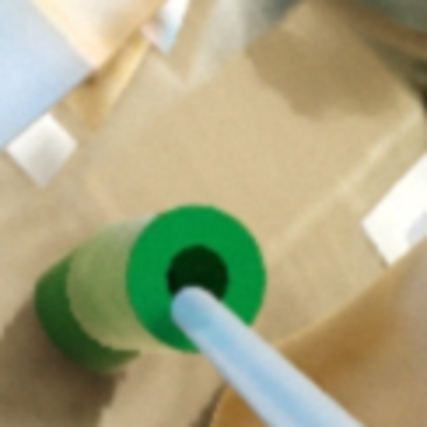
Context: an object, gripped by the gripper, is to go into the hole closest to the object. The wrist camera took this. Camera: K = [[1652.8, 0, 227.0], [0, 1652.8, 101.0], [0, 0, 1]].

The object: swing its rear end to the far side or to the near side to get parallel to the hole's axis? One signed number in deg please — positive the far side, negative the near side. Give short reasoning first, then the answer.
Leading end at (193, 309)
50 mm back along its center line: (245, 360)
If it were straight, that would be at (298, 303)
The difference has a component of 55.1 px to the near side
At about 6.41 px/mm, that's 55.1 / 6.41 = 8.6 mm
Its rear end leans asin(8.6 / 50) = 10° that way, so its leading end points to the far side
So: 10
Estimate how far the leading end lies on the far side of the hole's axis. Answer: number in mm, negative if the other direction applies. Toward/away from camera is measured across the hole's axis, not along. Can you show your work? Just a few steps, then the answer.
Leading end at (193, 309), hole at (197, 278)
Gap along the axis ≈ 4.8 mm
Pushed straight in, it lands at (184, 309)
Its miss has a component of 15.5 px to the near side
Scale that way ≈ 5.34 px/mm
Offset = 15.5 / 5.34 = 2.9 mm
So: -2.9
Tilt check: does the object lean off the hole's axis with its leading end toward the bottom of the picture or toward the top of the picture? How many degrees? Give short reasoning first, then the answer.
Leading end at (193, 309)
50 mm back along its center line: (245, 360)
If it were straight, that would be at (298, 303)
The difference has a component of 51.8 px toward the bottom of the picture
At about 6.91 px/mm, that's 51.8 / 6.91 = 7.5 mm
Its rear end leans asin(7.5 / 50) = 9° that way, so its leading end points toward the top of the picture
So: 9° up
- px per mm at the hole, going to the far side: 5.3
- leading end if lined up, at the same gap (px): (206, 277)
